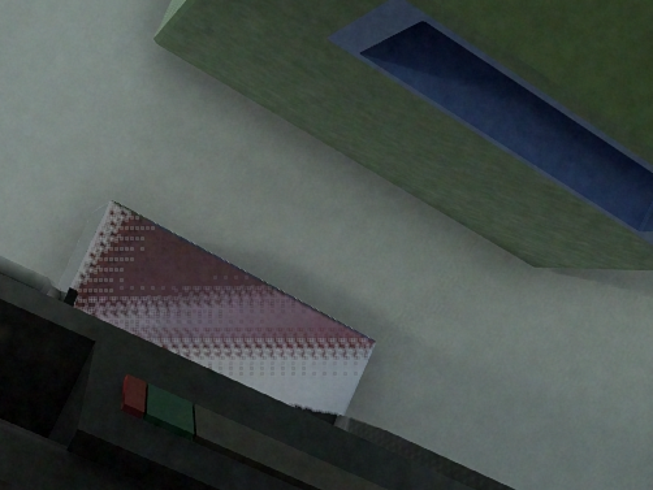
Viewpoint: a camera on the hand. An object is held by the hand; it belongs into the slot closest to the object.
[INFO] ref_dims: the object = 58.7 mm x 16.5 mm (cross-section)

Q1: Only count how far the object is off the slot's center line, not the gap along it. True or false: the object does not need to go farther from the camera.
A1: True

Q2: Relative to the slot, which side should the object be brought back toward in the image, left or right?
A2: Right

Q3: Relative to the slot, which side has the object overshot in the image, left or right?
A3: Left

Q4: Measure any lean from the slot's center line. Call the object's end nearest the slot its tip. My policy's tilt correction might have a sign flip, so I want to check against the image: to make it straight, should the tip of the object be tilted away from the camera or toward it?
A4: The tip should be tilted toward the camera.

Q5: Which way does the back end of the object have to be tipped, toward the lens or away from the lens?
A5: Away from the lens

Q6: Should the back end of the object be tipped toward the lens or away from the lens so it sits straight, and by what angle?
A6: Away from the lens, 6°

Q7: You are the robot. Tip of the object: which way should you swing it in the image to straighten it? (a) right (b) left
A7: a
